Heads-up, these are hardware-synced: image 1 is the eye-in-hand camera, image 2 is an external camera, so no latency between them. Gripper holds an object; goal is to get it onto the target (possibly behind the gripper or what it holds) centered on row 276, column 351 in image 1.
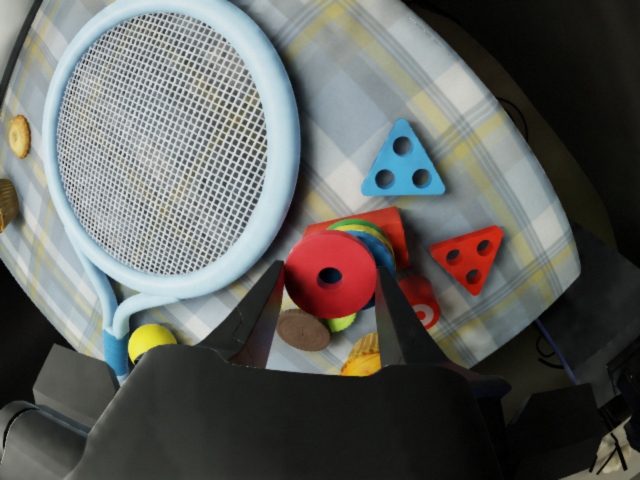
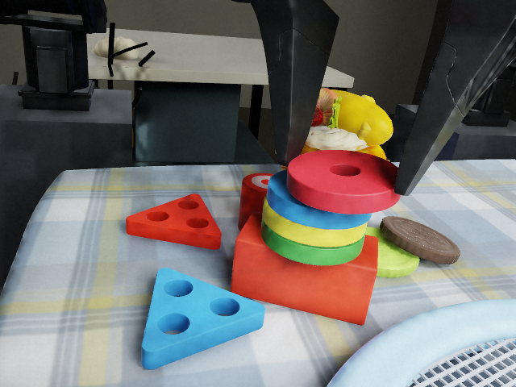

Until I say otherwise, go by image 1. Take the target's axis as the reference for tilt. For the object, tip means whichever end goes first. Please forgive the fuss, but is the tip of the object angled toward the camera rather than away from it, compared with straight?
No
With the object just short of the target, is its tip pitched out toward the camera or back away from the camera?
Back away from the camera
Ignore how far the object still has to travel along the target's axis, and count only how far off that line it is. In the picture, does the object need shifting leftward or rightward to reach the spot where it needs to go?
It needs shifting rightward.
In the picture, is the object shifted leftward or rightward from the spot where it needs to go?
It's shifted leftward.
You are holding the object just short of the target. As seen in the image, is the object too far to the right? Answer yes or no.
No
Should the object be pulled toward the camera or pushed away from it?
pushed
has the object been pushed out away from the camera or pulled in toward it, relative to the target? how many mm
pulled in toward the camera, 3.1 mm
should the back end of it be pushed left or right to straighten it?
left
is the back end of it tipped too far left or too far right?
right
